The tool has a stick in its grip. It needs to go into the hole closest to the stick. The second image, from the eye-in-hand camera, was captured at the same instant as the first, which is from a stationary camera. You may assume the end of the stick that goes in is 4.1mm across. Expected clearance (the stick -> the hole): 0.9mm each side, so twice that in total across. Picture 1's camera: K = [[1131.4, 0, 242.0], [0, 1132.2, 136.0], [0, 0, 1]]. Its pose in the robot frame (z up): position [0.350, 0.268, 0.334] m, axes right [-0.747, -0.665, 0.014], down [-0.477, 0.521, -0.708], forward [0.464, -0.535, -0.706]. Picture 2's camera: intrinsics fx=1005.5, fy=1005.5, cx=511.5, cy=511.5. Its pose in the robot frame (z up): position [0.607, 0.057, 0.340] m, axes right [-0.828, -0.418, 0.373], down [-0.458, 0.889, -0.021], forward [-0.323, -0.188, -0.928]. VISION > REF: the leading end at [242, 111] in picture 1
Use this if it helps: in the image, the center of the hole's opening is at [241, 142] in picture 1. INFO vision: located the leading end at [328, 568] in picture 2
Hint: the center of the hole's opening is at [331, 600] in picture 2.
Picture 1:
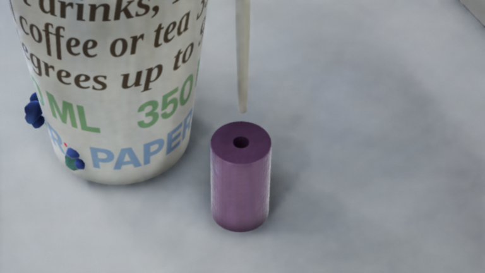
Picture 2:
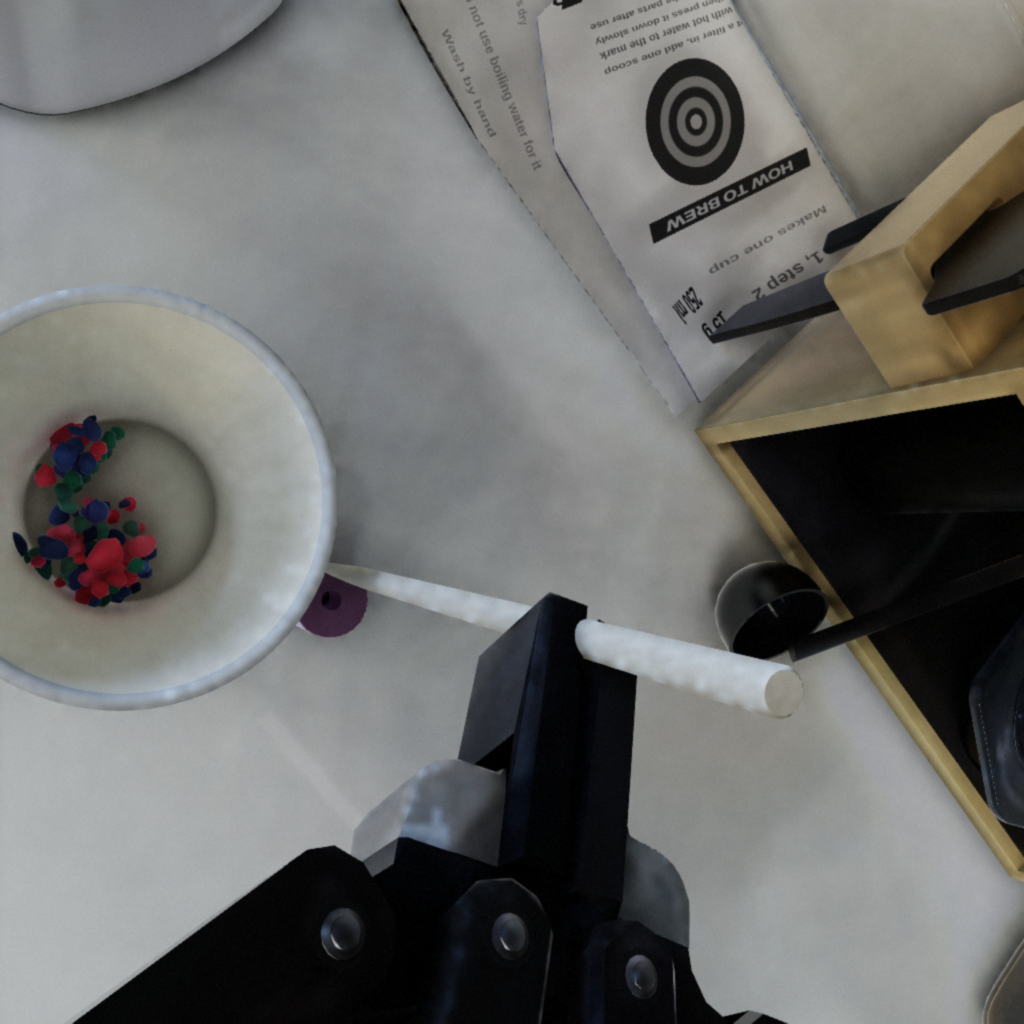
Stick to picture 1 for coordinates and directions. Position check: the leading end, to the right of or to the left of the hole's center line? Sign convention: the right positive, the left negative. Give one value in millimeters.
0

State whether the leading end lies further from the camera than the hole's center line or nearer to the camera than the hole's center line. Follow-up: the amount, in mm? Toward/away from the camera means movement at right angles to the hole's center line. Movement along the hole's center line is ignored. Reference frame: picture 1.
further, 10 mm

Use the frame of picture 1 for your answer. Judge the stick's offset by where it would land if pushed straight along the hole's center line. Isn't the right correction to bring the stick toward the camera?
Yes

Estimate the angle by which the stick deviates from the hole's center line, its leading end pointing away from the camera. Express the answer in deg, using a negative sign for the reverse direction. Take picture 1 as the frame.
1.2
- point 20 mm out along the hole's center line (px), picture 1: [241, 102]
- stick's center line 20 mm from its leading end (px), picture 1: [242, 71]
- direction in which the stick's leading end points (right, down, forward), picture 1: [0.00, 0.69, 0.72]
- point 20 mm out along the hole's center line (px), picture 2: [346, 604]
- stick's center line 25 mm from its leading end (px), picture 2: [347, 573]
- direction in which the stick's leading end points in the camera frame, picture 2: [-0.37, 0.00, 0.93]
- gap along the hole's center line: 6 mm
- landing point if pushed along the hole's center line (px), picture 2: [324, 567]
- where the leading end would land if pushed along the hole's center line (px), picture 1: [242, 123]
